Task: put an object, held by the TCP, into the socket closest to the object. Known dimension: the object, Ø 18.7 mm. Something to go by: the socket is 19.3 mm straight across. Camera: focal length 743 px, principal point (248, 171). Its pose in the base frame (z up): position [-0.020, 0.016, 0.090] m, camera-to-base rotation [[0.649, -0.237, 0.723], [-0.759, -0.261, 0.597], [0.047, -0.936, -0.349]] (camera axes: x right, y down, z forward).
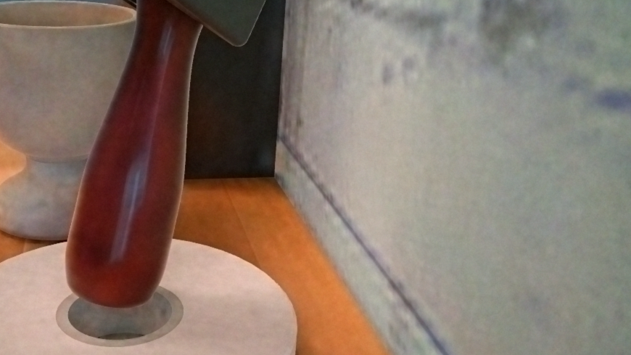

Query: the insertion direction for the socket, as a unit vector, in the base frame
[0.00, 0.00, -1.00]
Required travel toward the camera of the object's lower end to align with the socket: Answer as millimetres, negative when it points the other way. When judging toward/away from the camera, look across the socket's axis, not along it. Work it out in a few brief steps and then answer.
Bottom at (108, 292), socket at (120, 311)
Gap along the axis ≈ 3.9 mm
Pushed straight in, it lands at (109, 310)
Its miss has a component of 1.2 px away from the camera
Scale that way ≈ 2.79 px/mm
Offset = 1.2 / 2.79 = 0.4 mm
Final answer: +0.4
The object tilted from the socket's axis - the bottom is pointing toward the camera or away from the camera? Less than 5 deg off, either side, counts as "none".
Toward
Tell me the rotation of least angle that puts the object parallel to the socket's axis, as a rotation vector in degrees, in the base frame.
[-1, -16, 0]
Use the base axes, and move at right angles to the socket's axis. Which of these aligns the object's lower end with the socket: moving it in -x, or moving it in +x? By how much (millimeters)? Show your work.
Move right ≈ 2.1 mm, along [0.77, -0.63, 0.00]
Move away from the camera ≈ -0.4 mm, along [0.63, 0.77, 0.00]
x: 2.1 × 0.77 + -0.4 × 0.63 = 1.4 mm
Final answer: +x, 1.4 mm
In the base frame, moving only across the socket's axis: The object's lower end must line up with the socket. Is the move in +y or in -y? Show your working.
Move right ≈ 2.1 mm, along [0.77, -0.63, 0.00]
Move away from the camera ≈ -0.4 mm, along [0.63, 0.77, 0.00]
y: 2.1 × -0.63 + -0.4 × 0.77 = -1.6 mm
Final answer: -y
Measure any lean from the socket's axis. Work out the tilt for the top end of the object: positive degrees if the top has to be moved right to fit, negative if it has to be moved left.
-13°
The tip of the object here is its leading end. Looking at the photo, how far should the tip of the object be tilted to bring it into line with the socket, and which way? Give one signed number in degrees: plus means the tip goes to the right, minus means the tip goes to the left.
13°
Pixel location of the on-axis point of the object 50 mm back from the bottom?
(167, 27)
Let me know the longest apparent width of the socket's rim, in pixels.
104 px
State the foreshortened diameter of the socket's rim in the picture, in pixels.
54 px
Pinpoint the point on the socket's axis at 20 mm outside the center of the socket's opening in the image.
(119, 213)
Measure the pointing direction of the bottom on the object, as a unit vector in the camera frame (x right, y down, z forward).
[-0.24, 0.96, 0.15]
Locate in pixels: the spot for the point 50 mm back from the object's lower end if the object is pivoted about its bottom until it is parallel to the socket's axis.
(103, 22)
